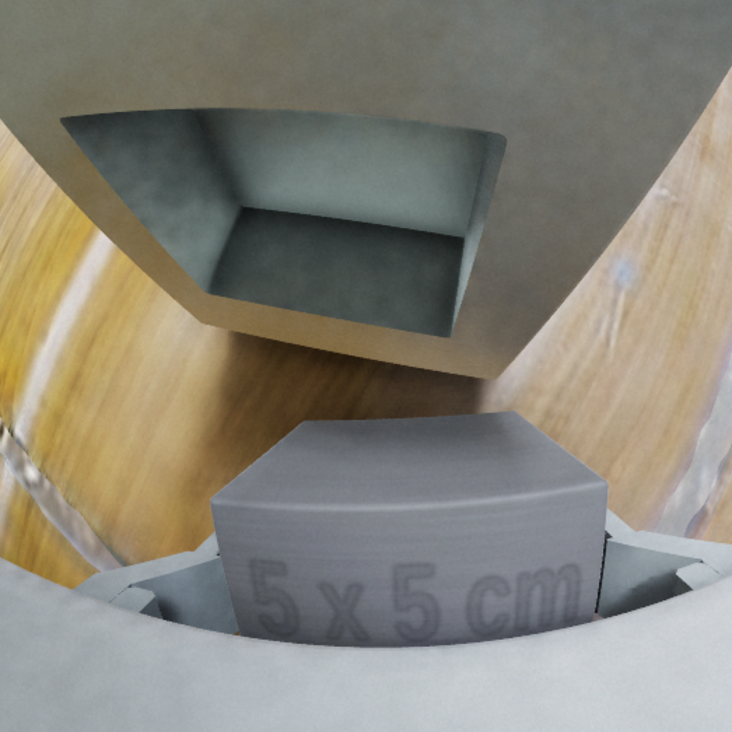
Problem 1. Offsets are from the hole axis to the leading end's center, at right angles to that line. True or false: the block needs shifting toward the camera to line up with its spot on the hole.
True
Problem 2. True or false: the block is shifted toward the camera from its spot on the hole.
False
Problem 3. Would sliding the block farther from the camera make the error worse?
Yes
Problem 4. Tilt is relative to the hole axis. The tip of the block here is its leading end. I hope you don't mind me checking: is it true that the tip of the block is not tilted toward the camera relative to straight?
No
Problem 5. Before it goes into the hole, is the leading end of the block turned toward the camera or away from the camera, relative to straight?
toward
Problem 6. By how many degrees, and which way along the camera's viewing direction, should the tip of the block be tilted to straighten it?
17° away from the camera
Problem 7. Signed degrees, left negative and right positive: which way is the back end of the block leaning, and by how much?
+16°
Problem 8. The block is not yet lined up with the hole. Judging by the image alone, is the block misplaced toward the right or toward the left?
Toward the right
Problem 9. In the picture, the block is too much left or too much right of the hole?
Too much right
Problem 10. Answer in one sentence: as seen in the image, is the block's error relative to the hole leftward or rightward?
Its error is rightward.
